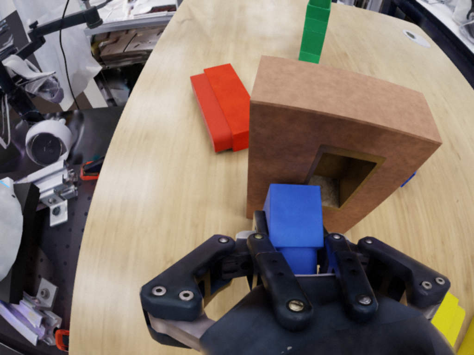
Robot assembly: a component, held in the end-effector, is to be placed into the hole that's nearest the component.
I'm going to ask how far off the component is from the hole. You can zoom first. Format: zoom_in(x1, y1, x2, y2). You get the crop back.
zoom_in(160, 60, 440, 340)
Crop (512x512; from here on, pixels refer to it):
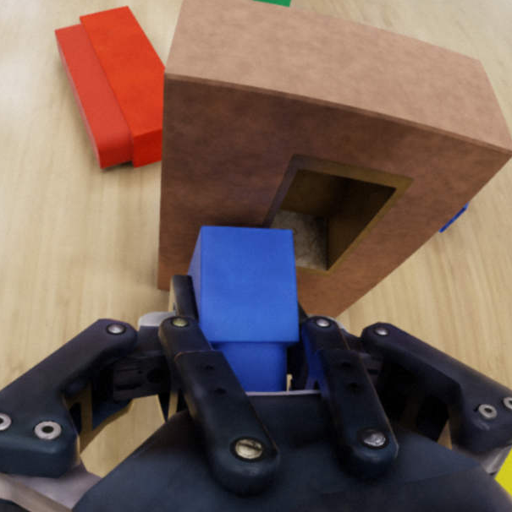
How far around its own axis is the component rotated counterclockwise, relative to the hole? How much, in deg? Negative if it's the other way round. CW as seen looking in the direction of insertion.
-1
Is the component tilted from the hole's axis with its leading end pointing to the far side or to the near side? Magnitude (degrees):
Near side, 6°
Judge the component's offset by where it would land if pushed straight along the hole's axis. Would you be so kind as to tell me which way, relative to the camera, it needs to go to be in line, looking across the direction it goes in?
Toward the camera
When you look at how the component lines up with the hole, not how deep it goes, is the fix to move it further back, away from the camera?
No
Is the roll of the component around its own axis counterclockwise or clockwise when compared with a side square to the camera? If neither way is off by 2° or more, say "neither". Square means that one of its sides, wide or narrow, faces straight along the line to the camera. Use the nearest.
Clockwise
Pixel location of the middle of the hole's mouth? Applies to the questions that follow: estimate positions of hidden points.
[316, 229]
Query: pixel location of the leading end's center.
[231, 259]
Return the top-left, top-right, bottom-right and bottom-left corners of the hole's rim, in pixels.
[298, 168], [397, 188], [327, 271], [253, 259]
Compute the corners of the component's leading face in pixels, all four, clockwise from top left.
[201, 225], [293, 229], [251, 283], [184, 281]
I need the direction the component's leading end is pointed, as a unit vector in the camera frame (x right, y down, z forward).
[0.06, -0.90, 0.43]
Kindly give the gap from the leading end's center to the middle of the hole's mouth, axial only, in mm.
5 mm
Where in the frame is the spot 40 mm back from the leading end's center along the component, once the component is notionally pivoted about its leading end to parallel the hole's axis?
[217, 359]
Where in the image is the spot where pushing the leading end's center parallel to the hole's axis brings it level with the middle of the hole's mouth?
[232, 249]
